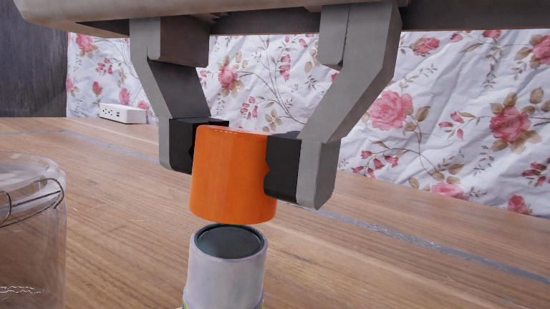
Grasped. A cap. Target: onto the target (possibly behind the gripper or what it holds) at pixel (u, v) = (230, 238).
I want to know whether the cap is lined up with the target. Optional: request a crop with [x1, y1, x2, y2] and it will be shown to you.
[120, 69, 360, 309]
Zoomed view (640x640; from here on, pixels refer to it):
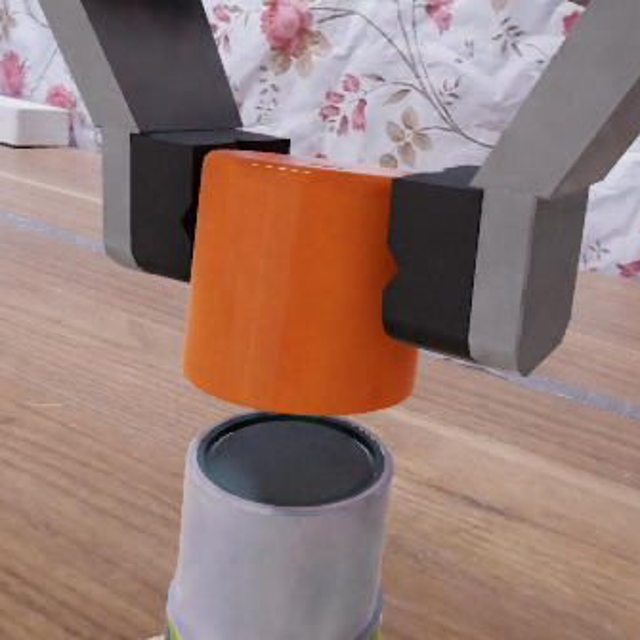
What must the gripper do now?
Tilt the cap's rear end 5.2° toward the viewer, pivoting on its bottom. Then push it straight on.
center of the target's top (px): (293, 452)
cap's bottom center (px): (300, 371)
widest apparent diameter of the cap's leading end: 233 px
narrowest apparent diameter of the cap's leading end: 75 px
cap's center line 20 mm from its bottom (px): (321, 202)
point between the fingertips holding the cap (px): (323, 312)
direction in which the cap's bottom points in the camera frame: [-0.13, 0.98, 0.12]
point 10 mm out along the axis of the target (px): (301, 374)
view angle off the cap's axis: 71.6°
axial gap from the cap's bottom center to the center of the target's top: 10 mm
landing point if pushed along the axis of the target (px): (292, 453)
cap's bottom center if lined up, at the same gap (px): (301, 371)
